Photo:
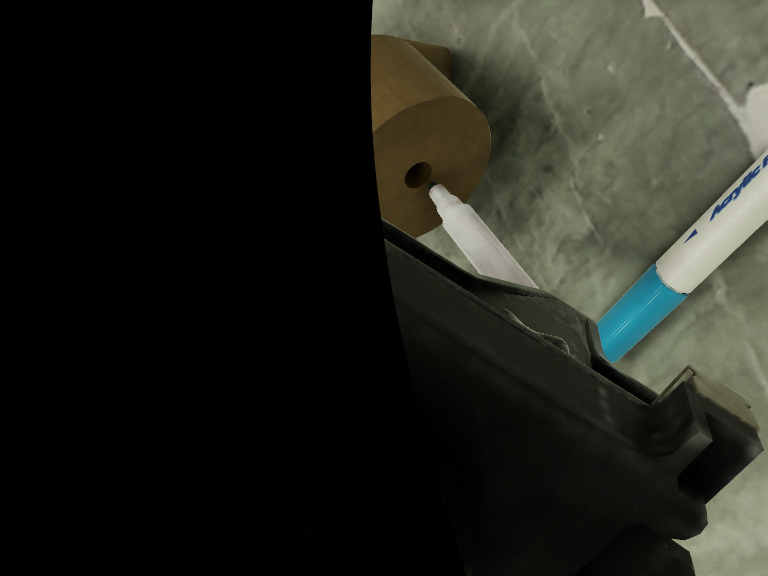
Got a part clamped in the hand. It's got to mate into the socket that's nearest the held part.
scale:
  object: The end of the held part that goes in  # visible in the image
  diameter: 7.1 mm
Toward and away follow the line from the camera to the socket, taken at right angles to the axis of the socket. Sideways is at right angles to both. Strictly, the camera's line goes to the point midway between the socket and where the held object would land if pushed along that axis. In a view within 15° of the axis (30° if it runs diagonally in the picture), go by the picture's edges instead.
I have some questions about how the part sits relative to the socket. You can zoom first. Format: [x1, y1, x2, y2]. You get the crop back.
[360, 130, 490, 260]
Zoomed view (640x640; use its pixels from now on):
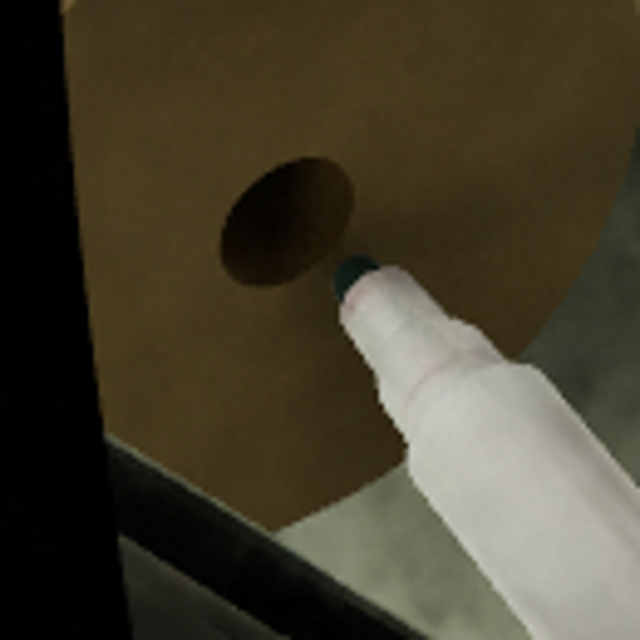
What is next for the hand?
Tilt the part's back end 2.4° to the right and 2.1° away from the viewer, pivoting on its leading end. Shift the part 0.10 cm to the left and 0.57 cm toward the viewer. Then push it straight in.
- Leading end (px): [347, 265]
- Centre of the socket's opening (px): [286, 223]
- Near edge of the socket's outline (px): [251, 184]
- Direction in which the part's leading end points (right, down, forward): [-0.43, -0.65, 0.62]
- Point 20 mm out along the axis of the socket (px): [473, 432]
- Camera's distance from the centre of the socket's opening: 23.2 cm
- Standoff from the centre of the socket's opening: 0.05 cm
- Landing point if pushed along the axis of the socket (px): [343, 260]
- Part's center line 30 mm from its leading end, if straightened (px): [635, 585]
